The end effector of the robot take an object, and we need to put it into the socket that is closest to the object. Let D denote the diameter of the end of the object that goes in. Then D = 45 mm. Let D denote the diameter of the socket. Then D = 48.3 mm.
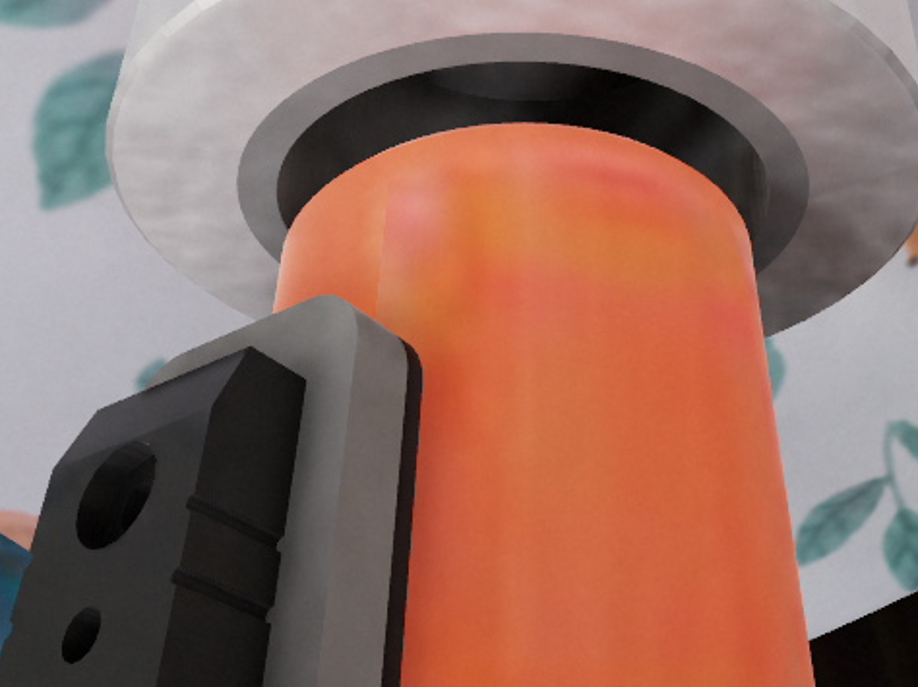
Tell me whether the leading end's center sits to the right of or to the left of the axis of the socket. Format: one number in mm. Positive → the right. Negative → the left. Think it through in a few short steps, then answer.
Leading end at (516, 267), socket at (523, 213)
Gap along the axis ≈ 6.0 mm
Pushed straight in, it lands at (518, 214)
Its miss has a component of 5.2 px to the left
Scale that way ≈ 10.15 px/mm
Offset = 5.2 / 10.15 = 0.5 mm
Answer: -0.5
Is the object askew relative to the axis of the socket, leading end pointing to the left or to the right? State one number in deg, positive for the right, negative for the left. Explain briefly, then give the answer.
Leading end at (516, 267)
30 mm back along its center line: (515, 578)
If it were straight, that would be at (507, 590)
The difference has a component of 7.1 px to the right
At about 12.4 px/mm, that's 7.1 / 12.4 = 0.6 mm
Its rear end leans asin(0.6 / 30) = 1° that way, so its leading end points to the left
Answer: -1
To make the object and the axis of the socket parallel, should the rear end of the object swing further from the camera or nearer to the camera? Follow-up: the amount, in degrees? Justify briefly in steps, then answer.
Leading end at (516, 267)
30 mm back along its center line: (515, 578)
If it were straight, that would be at (507, 590)
The difference has a component of 10.1 px nearer to the camera
At about 3.47 px/mm, that's 10.1 / 3.47 = 2.9 mm
Its rear end leans asin(2.9 / 30) = 6° that way, so its leading end points further from the camera
Answer: Further, 6°
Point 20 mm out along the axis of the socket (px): (518, 405)
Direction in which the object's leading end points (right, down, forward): [-0.02, -0.75, 0.66]
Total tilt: 6°
